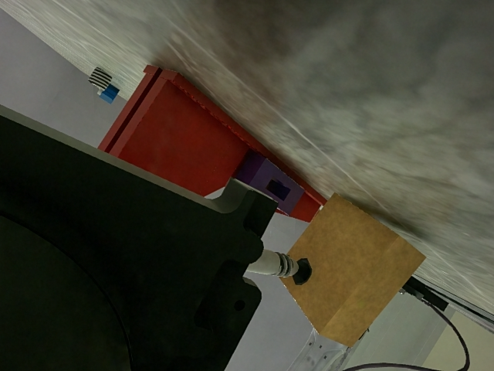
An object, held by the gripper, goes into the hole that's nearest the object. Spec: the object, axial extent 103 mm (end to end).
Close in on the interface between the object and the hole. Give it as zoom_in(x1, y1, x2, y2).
zoom_in(240, 220, 340, 320)
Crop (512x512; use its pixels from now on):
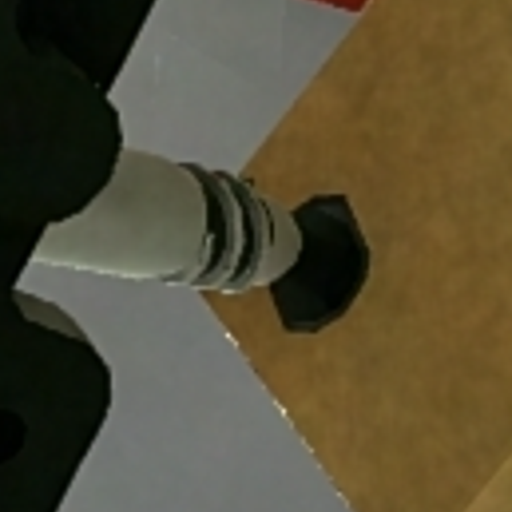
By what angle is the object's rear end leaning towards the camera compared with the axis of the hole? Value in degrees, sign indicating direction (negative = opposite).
9
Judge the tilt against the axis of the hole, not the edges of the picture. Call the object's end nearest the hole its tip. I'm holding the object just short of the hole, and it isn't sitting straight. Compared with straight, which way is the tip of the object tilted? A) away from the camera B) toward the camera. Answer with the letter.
A
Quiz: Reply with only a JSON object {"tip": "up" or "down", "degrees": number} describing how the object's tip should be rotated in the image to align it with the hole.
{"tip": "down", "degrees": 11}
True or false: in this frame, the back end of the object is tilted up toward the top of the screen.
False
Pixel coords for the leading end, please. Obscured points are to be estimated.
[280, 243]
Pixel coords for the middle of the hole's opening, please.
[315, 262]
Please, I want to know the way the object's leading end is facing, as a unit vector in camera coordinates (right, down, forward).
[0.73, 0.29, 0.62]
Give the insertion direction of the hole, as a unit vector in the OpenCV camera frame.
[0.73, 0.48, 0.49]
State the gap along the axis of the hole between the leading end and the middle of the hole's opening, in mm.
6.5
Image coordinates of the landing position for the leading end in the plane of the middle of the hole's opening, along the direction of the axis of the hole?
[314, 262]
